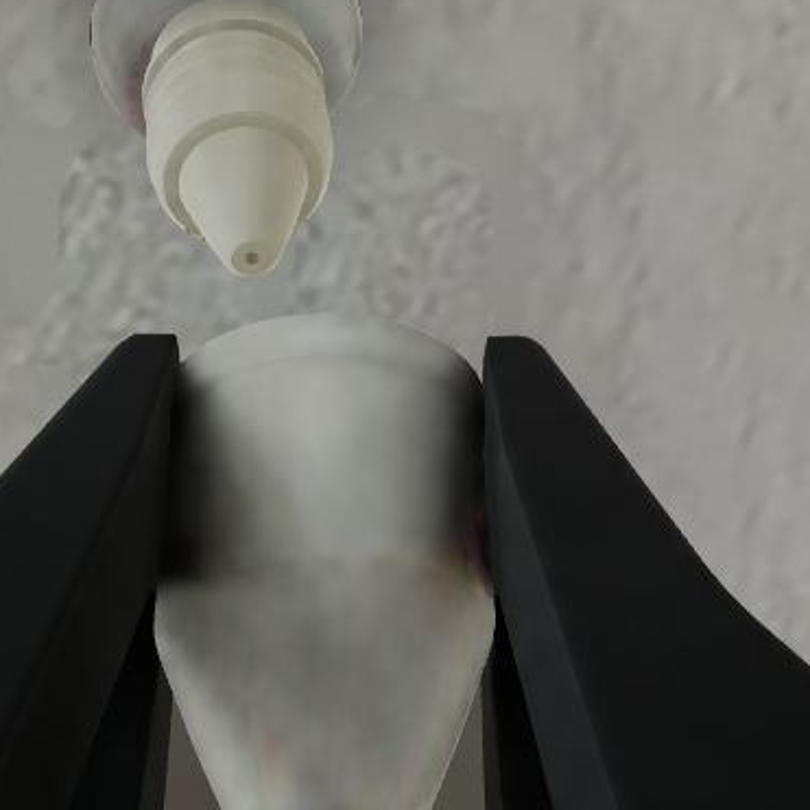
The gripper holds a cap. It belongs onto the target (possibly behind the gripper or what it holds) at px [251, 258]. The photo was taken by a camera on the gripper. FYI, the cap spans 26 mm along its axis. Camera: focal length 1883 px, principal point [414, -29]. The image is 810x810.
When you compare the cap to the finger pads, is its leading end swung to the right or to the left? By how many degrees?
2° left
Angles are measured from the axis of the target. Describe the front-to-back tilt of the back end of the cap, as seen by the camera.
Leaning away from the camera
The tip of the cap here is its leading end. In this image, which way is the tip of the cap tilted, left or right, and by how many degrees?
Right, 4 degrees
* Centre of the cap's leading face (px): [322, 404]
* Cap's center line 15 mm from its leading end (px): [325, 644]
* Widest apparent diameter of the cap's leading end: 325 px
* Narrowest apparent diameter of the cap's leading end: 176 px
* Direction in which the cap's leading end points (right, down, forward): [-0.05, -0.71, 0.71]
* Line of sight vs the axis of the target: 35°
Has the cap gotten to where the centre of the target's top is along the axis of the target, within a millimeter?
No
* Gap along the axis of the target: 15.3 mm
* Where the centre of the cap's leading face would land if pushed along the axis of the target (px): [308, 254]
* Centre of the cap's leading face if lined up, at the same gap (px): [259, 408]
